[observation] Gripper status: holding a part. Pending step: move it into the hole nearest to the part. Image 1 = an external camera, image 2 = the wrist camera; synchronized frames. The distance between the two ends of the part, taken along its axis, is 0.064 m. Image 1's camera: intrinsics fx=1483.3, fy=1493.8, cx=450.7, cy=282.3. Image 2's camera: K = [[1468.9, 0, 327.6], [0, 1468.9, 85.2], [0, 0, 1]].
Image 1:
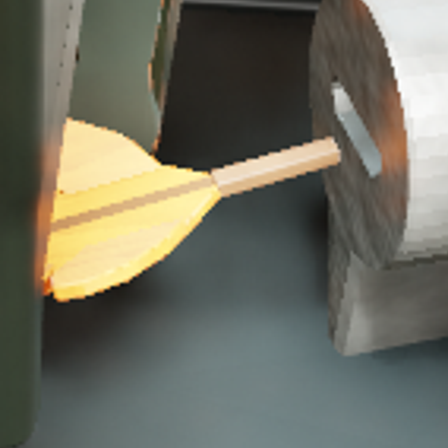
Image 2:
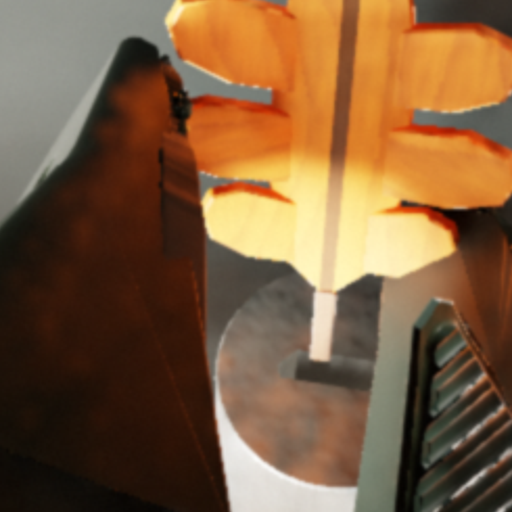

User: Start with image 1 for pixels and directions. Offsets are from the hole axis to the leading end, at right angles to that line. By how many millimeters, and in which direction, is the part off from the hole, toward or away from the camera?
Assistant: 1.7 mm toward the camera
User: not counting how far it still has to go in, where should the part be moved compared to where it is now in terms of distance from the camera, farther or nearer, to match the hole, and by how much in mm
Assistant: farther, 1.7 mm
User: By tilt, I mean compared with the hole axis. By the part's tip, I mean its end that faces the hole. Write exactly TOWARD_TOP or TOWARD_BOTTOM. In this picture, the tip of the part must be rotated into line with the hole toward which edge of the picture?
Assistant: TOWARD_BOTTOM
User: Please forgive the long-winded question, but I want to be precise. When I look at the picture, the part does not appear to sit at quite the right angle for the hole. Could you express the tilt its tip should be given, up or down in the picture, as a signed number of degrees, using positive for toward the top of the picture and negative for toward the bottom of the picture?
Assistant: -7°
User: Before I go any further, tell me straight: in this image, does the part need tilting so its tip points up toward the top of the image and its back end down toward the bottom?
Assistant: No
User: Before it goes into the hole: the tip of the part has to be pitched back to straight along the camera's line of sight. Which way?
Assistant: Away from the lens
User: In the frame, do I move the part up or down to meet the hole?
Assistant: up
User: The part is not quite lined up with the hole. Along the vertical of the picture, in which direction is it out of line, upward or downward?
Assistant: Downward
